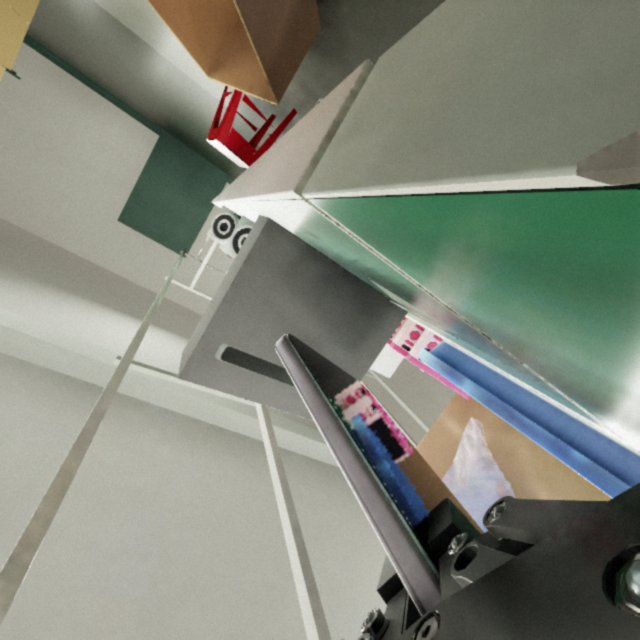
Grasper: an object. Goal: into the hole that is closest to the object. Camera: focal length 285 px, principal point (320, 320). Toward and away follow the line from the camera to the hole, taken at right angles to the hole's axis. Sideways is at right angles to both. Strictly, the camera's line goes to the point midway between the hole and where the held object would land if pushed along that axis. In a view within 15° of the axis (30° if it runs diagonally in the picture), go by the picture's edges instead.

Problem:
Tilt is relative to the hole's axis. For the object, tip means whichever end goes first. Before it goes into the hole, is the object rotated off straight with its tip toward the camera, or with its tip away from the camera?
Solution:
It's rotated with its tip toward the camera.

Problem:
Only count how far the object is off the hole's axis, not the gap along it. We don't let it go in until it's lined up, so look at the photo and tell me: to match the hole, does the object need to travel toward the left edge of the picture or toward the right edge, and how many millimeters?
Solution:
Toward the left edge, 24.9 mm

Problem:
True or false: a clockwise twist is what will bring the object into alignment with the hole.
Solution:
False

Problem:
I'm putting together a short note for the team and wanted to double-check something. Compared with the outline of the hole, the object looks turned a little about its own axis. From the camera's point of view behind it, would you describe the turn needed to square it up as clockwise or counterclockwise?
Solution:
Counterclockwise

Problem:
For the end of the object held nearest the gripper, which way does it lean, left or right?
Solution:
right

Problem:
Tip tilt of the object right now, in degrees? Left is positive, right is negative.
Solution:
+2.0°

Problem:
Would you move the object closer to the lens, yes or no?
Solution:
No

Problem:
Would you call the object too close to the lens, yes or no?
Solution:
Yes

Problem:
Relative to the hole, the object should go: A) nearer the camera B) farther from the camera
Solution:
B
